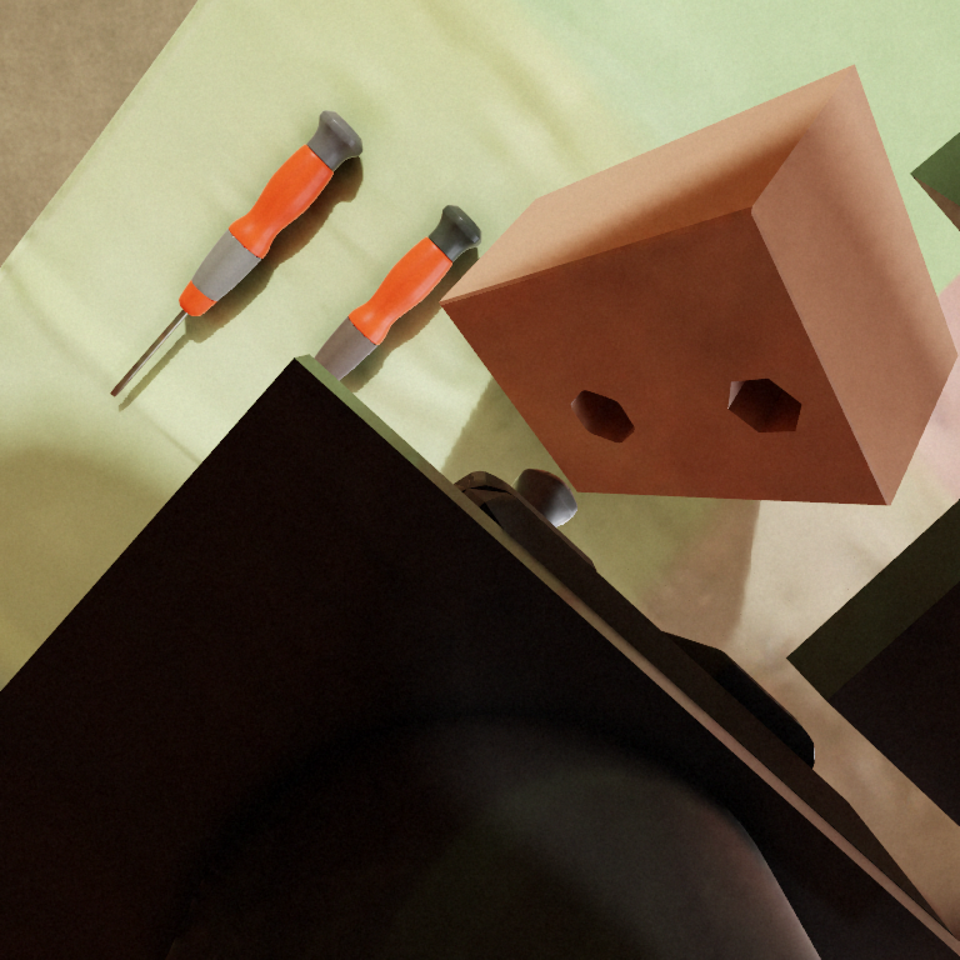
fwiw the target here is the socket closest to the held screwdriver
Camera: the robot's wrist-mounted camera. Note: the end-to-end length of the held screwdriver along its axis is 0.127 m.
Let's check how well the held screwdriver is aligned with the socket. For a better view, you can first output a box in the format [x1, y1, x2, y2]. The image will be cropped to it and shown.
[480, 320, 720, 560]
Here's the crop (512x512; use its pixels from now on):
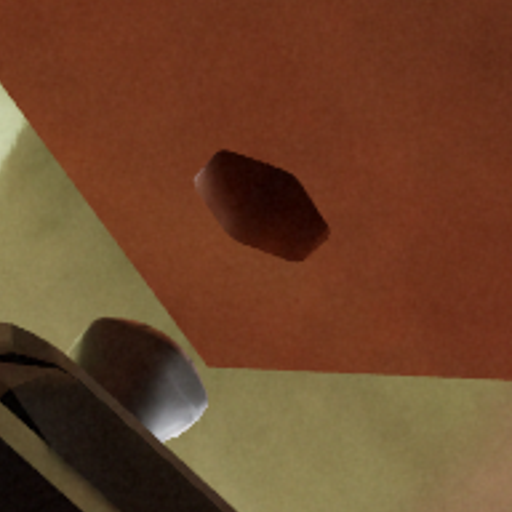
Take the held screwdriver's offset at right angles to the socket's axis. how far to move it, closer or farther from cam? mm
farther, 5.5 mm
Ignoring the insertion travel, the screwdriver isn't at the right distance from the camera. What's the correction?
Move it farther from the camera.
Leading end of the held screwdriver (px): [153, 353]
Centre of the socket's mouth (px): [260, 207]
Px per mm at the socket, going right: 8.1
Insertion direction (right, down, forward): [0.56, -0.72, 0.41]
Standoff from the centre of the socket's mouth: 2.81 cm
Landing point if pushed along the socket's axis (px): [274, 185]
